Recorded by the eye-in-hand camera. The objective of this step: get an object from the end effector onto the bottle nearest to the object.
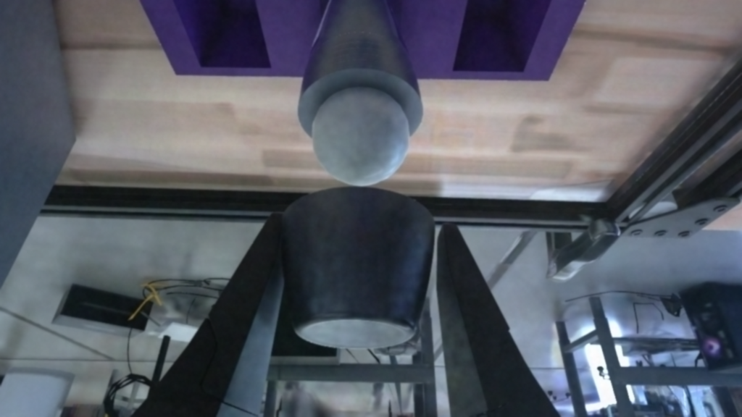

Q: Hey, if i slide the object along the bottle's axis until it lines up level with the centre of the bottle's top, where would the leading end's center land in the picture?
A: (360,173)
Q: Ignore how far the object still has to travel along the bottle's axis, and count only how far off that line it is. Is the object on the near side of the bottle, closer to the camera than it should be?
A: Yes
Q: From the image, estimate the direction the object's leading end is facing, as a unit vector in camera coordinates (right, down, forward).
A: [0.02, -0.85, 0.52]
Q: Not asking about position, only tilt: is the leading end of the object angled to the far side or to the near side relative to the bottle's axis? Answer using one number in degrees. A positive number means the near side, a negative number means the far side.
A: 0
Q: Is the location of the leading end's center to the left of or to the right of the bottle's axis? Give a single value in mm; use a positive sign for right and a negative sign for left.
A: +0.2
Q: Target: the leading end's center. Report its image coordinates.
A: (358,229)
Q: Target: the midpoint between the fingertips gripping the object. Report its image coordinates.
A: (358,229)
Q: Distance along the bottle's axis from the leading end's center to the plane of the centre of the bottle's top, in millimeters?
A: 20.6 mm
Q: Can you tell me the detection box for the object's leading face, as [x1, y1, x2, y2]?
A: [281, 185, 435, 260]
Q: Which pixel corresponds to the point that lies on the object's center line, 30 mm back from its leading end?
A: (354,330)
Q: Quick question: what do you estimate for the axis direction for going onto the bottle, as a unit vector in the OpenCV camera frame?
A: [0.01, -0.85, 0.53]
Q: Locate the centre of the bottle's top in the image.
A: (359,176)
